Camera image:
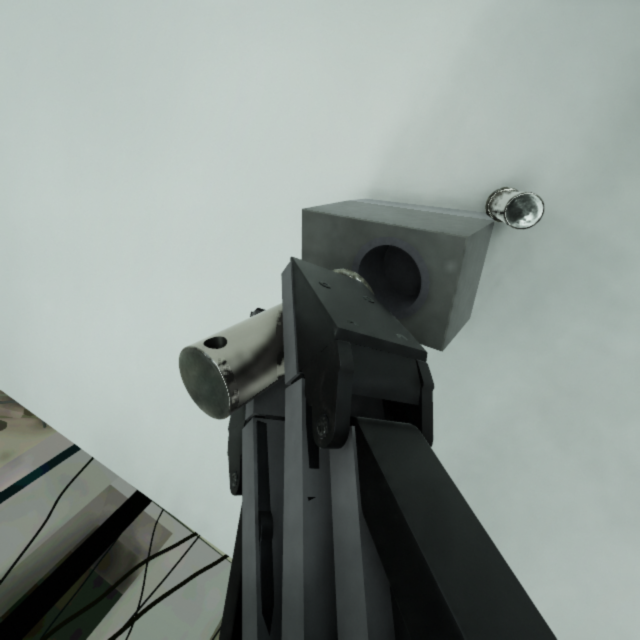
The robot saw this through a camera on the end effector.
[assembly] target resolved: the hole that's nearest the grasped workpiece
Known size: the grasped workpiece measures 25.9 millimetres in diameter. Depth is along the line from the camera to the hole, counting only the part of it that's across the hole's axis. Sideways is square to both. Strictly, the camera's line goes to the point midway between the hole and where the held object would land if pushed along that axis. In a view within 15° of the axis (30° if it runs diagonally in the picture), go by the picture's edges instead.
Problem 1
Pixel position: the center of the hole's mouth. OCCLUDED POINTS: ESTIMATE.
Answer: [387, 279]
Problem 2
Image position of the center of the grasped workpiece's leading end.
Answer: [347, 301]
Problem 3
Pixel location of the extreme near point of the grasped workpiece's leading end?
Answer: [372, 287]
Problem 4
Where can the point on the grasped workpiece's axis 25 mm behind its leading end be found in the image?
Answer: [305, 325]
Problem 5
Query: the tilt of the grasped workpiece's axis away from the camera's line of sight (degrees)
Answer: 38.2 degrees
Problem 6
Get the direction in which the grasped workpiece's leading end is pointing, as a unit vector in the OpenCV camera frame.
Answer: [0.60, -0.34, 0.73]
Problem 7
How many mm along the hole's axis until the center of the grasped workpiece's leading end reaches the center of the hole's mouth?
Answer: 17.3 mm
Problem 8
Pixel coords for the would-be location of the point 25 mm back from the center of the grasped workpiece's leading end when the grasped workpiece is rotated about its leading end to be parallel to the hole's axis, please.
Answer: [305, 325]
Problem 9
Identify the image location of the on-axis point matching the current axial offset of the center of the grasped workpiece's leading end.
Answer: [365, 292]
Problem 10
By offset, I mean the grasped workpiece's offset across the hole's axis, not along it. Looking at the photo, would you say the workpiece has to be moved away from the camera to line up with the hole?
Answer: No
